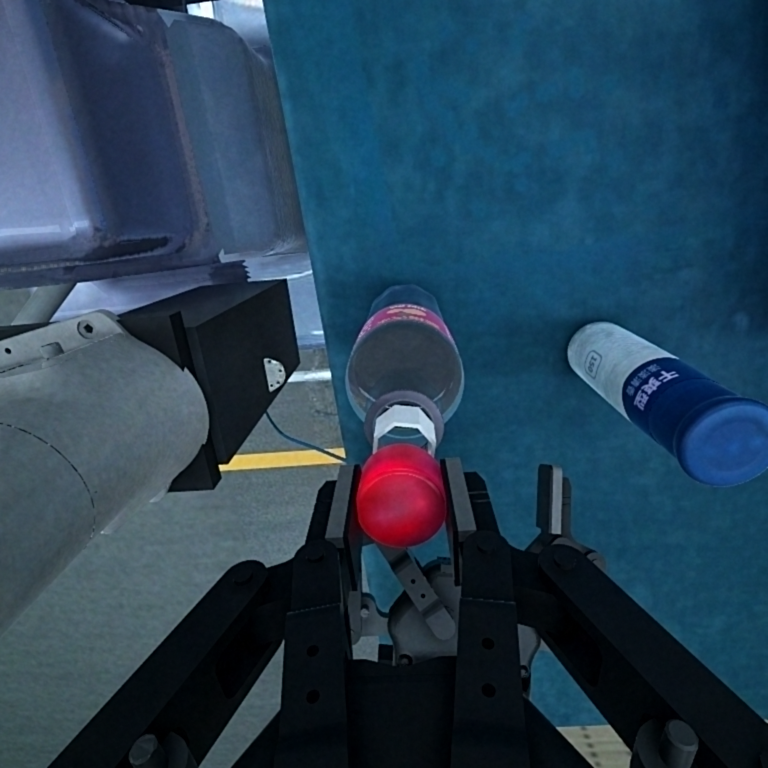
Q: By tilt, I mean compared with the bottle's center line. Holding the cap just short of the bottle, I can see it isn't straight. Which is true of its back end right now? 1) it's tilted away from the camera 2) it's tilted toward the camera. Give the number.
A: 2
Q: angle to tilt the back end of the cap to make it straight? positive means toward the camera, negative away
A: -5°
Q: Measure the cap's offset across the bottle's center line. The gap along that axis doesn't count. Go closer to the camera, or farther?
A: Closer.
